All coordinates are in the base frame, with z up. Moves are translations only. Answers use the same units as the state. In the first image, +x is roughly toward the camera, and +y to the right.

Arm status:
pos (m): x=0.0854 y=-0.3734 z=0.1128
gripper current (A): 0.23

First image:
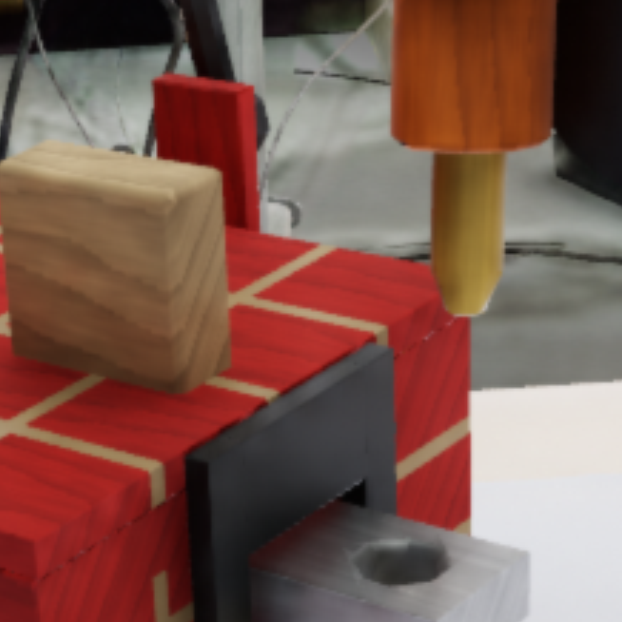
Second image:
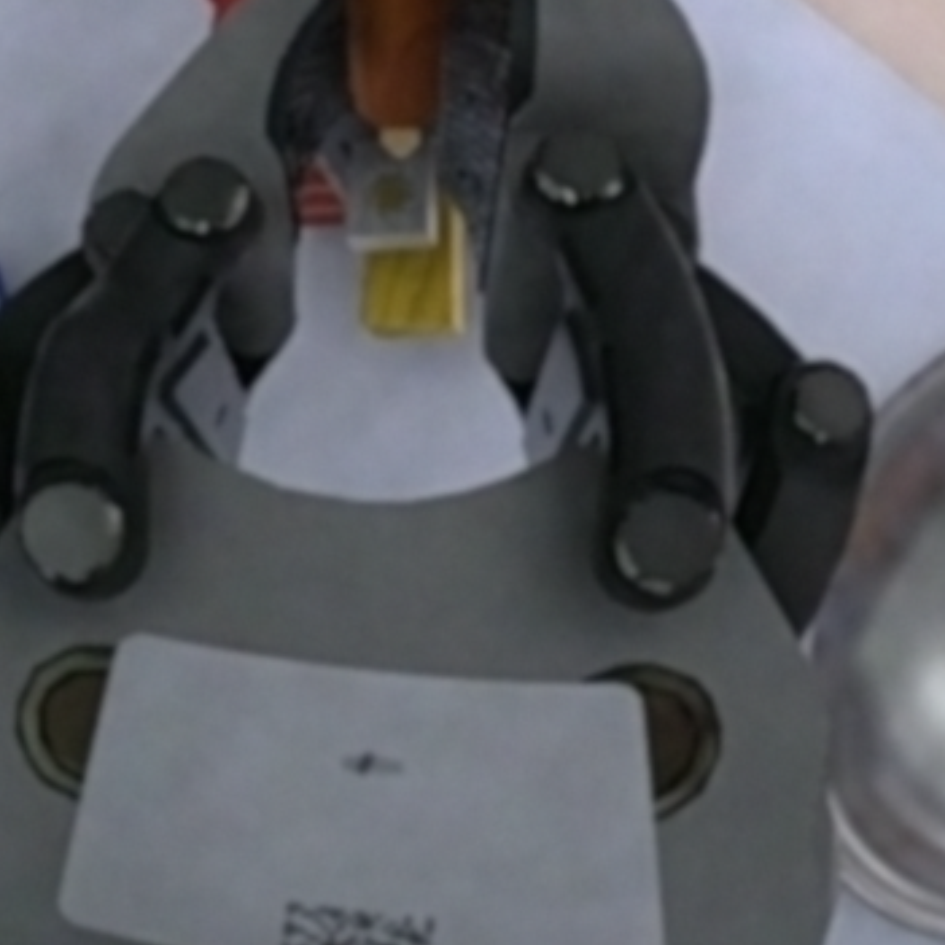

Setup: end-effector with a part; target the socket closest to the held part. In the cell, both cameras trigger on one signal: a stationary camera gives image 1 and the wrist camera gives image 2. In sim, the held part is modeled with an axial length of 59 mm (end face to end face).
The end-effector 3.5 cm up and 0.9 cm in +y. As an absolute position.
x=0.0854 y=-0.3644 z=0.1478
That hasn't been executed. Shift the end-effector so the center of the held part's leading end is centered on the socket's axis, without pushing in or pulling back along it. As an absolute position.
x=0.0893 y=-0.3803 z=0.1128
